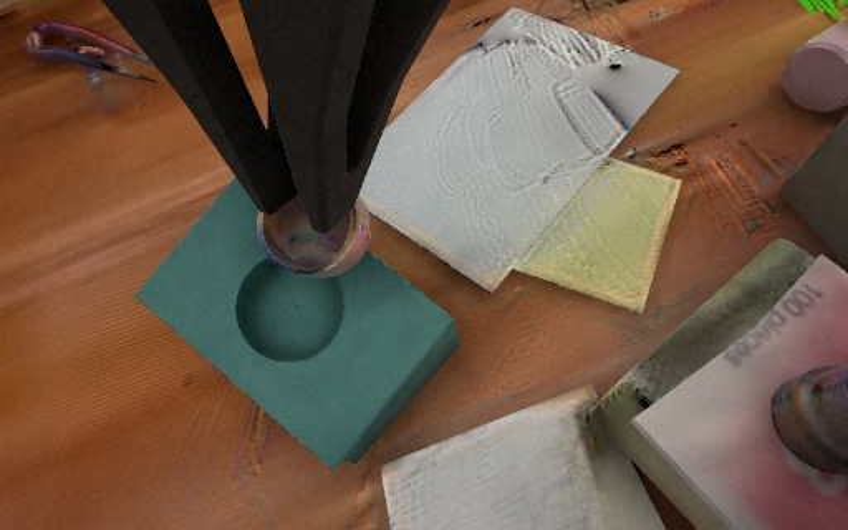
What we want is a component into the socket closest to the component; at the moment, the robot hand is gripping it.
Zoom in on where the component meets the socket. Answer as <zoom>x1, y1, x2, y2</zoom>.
<zoom>110, 70, 530, 490</zoom>
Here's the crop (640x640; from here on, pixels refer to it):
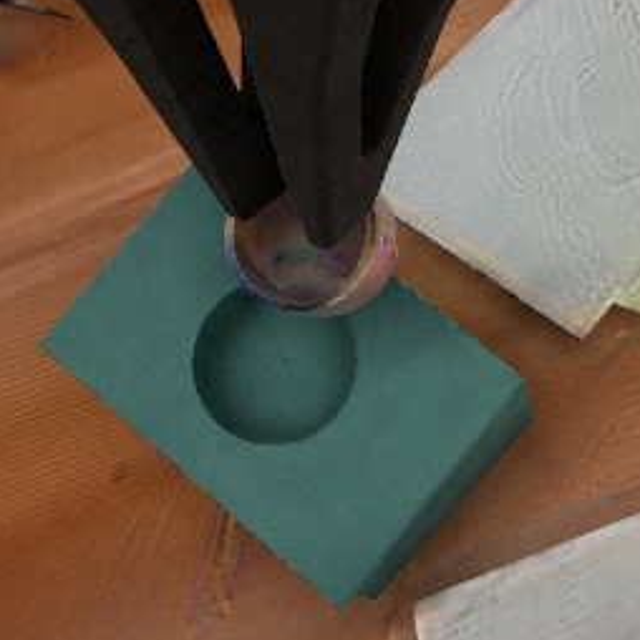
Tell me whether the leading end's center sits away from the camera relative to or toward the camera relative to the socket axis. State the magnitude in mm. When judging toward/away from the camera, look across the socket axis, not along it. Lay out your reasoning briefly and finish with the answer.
Leading end at (328, 243), socket at (274, 360)
Gap along the axis ≈ 9.0 mm
Pushed straight in, it lands at (339, 251)
Its miss has a component of 23.4 px toward the camera
Scale that way ≈ 5.08 px/mm
Offset = 23.4 / 5.08 = 4.6 mm
Final answer: 4.6 mm toward
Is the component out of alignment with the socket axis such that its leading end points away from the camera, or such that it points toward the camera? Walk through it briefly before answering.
Leading end at (328, 243)
10 mm back along its center line: (305, 234)
If it were straight, that would be at (313, 232)
The difference has a component of 7.1 px away from the camera
At about 5.79 px/mm, that's 7.1 / 5.79 = 1.2 mm
Its back end leans asin(1.2 / 10) = 7° that way, so its leading end points toward the camera
Final answer: Toward
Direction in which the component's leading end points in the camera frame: [0.19, 0.08, 0.98]
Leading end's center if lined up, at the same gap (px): (258, 359)
